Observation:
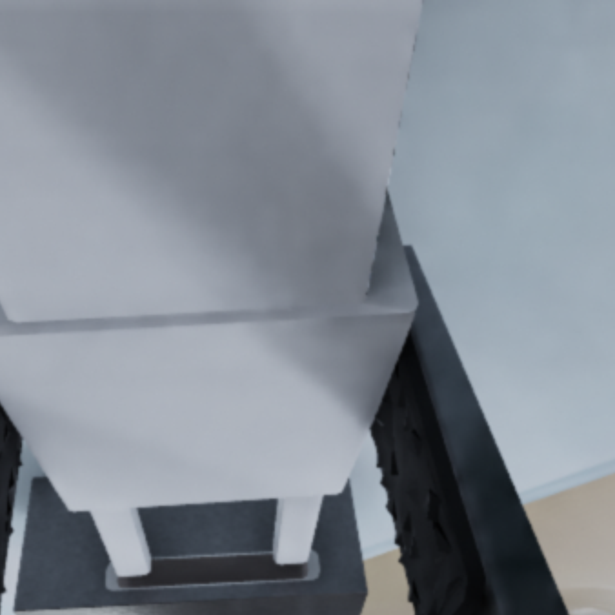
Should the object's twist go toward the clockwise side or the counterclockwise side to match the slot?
clockwise

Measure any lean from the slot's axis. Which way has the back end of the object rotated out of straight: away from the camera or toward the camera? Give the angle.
Toward the camera, 4.2°
